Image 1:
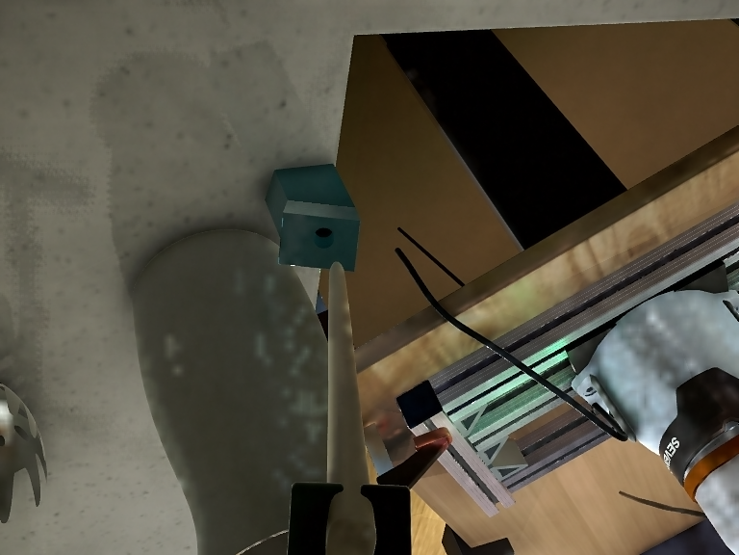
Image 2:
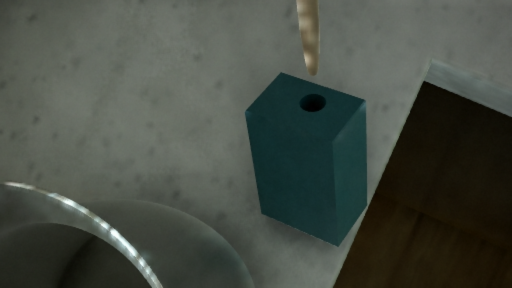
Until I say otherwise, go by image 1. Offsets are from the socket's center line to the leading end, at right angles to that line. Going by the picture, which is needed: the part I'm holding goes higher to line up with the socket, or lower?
higher
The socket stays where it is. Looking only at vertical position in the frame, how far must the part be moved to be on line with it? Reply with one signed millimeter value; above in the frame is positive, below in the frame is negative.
+7.3 mm
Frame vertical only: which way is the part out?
Toward the bottom
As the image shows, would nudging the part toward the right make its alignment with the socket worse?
Yes
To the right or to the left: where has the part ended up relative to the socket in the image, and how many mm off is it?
To the right, 4.5 mm
